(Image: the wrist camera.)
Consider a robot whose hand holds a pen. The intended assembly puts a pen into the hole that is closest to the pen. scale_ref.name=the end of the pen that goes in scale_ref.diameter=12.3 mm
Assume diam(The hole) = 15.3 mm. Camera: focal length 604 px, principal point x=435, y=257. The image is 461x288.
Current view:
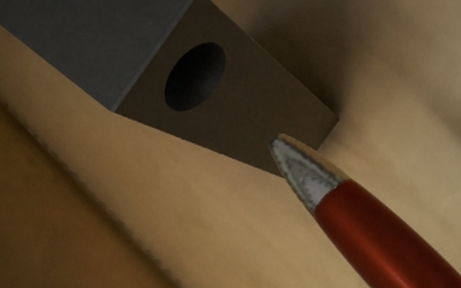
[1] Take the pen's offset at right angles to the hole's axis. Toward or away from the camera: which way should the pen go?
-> Away from the camera
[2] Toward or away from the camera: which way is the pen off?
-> Toward the camera
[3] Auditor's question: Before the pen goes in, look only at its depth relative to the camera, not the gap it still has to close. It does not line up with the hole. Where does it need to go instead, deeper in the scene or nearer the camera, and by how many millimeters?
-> Deeper in the scene, 4.2 mm
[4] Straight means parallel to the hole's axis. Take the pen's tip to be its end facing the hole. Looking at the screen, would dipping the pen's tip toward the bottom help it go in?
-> Yes
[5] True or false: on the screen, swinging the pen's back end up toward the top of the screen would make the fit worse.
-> False
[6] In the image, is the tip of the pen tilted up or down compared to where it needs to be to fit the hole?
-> up
